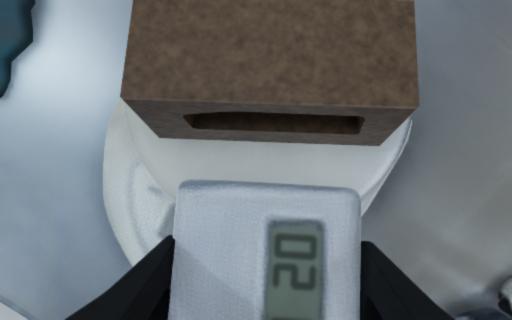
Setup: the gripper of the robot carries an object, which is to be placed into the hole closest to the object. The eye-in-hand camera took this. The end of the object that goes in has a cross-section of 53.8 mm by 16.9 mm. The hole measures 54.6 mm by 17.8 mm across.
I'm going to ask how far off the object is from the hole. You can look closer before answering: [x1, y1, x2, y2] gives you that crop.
[90, 10, 400, 320]
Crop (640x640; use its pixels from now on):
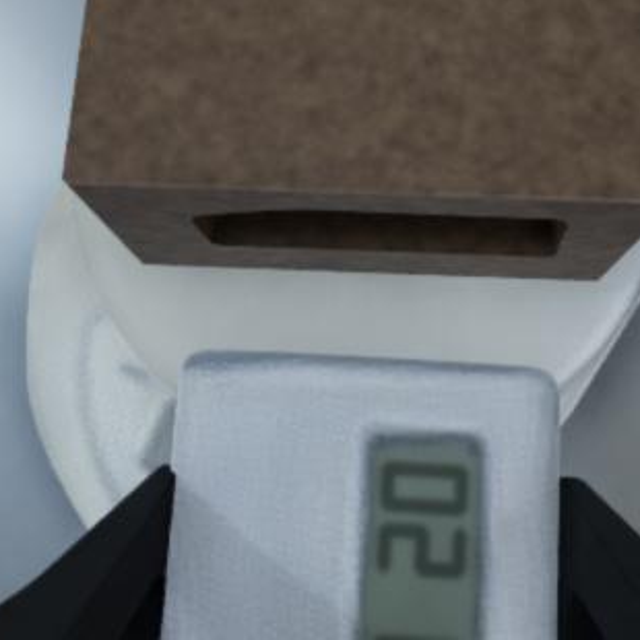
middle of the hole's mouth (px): x=378, y=233
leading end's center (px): x=371, y=360
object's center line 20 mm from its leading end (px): x=363, y=503
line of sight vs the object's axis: 83.6 degrees
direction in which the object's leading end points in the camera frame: [0.06, -0.98, 0.17]
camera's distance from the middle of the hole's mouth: 12.1 cm

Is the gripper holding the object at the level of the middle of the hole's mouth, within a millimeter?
no
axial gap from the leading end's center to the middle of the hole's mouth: 18.8 mm
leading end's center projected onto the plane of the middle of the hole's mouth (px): x=376, y=236
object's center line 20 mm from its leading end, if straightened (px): x=365, y=503

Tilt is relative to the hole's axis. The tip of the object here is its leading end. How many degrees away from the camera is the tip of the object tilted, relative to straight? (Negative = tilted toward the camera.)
-3.4°

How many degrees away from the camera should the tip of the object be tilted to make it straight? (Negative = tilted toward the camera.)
3.4°

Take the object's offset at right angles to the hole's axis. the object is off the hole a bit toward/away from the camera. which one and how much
away, 1.6 mm

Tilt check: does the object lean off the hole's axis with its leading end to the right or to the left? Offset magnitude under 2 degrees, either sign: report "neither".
neither
